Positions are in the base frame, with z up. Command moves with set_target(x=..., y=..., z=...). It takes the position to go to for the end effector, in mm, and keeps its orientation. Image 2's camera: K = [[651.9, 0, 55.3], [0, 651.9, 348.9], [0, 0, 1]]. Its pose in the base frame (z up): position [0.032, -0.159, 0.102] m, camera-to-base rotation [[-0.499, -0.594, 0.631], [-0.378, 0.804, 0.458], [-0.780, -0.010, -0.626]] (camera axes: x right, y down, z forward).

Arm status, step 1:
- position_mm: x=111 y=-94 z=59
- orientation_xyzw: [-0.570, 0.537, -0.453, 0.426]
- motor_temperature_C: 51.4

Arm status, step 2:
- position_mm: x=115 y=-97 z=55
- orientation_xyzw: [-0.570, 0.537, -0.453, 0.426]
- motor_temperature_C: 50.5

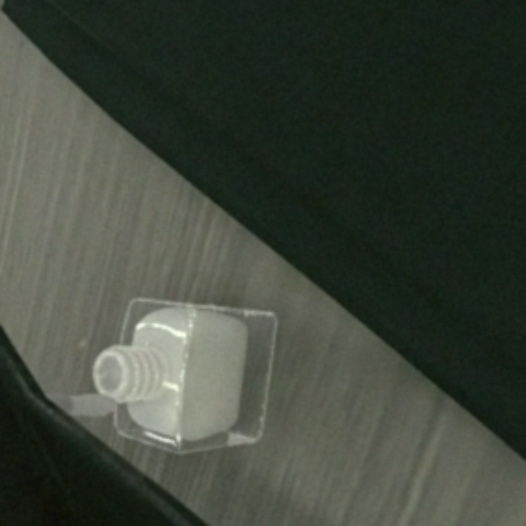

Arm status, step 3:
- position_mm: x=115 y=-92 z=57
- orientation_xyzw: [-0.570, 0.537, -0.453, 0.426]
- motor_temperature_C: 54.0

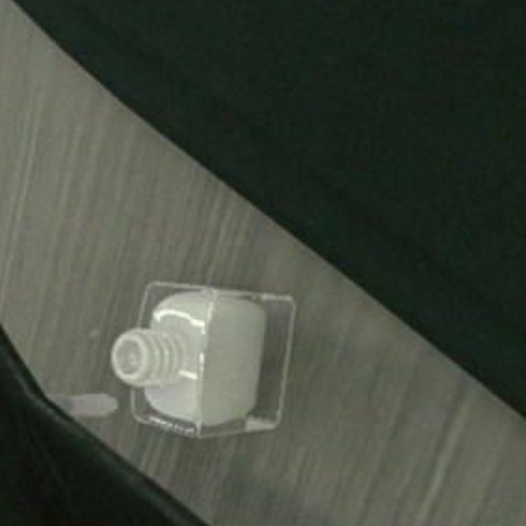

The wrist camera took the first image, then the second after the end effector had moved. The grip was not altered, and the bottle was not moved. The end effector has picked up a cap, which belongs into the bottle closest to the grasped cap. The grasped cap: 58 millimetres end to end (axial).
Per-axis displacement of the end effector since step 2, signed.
x=0 y=5 z=2
